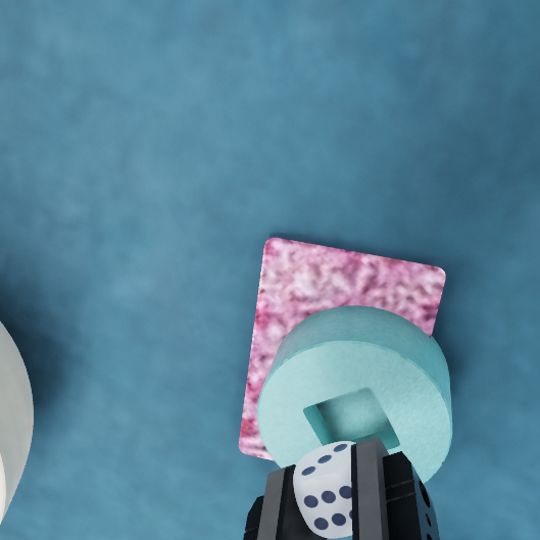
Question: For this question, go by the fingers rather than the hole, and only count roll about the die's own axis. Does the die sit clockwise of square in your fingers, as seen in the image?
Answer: Yes

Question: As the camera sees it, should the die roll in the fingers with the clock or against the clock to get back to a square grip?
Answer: against the clock

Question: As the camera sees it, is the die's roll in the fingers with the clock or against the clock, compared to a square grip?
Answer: with the clock

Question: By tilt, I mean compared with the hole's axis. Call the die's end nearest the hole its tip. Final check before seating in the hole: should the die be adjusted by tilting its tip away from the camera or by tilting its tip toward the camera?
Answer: It should be adjusted by tilting its tip 9° toward the camera.

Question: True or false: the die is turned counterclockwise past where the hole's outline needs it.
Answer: False

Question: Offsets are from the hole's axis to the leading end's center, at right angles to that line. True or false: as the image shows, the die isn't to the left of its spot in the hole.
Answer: False

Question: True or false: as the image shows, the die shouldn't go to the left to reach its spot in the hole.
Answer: True

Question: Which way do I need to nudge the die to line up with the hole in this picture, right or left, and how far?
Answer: Right, 0.9 mm
